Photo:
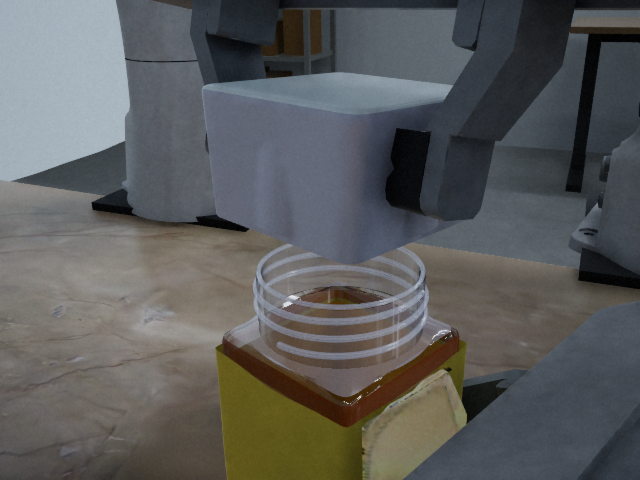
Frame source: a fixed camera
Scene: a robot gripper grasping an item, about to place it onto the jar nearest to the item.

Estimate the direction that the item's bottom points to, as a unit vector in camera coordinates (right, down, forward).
[-0.02, 0.94, 0.35]
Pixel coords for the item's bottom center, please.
(342, 215)
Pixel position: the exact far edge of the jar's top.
(340, 234)
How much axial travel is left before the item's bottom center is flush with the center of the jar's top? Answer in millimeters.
15.2 mm
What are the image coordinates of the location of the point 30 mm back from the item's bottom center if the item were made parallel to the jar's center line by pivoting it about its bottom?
(342, 106)
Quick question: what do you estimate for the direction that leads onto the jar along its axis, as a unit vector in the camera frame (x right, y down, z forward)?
[0.02, 0.92, 0.38]
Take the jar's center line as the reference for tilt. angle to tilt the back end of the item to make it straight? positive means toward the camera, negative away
+2°
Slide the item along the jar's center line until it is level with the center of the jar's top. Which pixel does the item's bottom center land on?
(342, 266)
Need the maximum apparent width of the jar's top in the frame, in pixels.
169 px
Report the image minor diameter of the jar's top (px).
71 px
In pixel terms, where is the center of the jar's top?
(340, 266)
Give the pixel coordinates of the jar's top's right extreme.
(426, 265)
